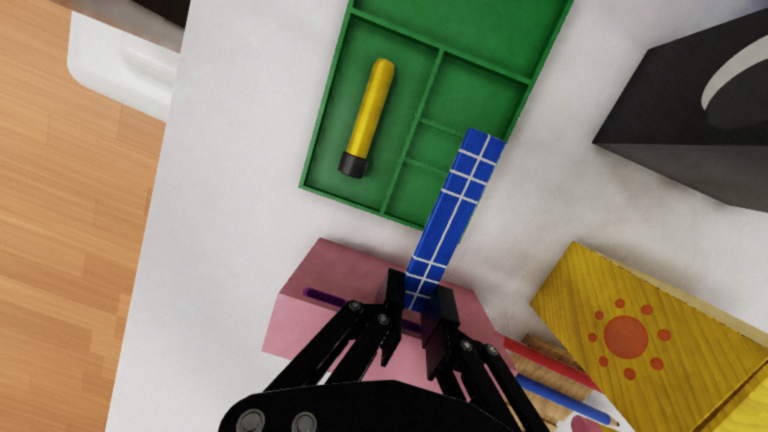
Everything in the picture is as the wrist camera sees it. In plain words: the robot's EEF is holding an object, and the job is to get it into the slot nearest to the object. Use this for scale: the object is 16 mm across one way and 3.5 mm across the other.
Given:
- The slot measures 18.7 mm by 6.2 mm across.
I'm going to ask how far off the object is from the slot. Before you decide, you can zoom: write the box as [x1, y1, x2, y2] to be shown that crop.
[280, 170, 480, 370]
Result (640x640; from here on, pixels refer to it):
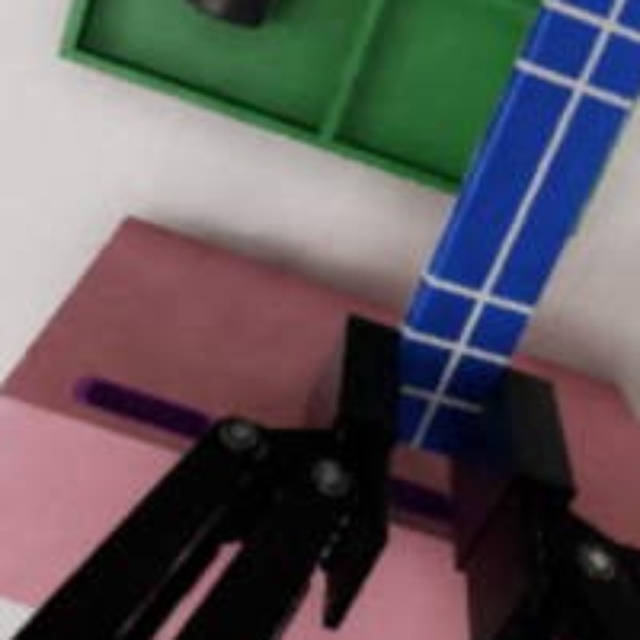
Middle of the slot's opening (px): (393, 490)
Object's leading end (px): (409, 443)
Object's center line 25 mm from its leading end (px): (479, 290)
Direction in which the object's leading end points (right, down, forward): [-0.35, 0.90, 0.25]
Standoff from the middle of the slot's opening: 10.9 mm
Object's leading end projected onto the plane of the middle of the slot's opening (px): (381, 504)
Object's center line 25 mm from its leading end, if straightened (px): (478, 291)

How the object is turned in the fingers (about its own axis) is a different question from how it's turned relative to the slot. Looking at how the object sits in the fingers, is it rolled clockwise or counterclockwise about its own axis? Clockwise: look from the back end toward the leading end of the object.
Counterclockwise

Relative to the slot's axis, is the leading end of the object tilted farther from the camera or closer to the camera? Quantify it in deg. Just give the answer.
1 deg closer

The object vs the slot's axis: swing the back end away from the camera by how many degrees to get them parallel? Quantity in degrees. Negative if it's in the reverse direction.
-1

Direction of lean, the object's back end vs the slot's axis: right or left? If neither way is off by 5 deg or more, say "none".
none

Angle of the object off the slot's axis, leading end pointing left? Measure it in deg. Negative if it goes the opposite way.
0

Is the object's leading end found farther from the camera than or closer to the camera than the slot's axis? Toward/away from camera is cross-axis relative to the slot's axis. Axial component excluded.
Closer

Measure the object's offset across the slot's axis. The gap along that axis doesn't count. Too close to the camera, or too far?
Too close.

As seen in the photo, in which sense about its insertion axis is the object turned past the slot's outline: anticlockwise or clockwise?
anticlockwise

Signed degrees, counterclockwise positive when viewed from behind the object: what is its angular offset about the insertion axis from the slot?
+8
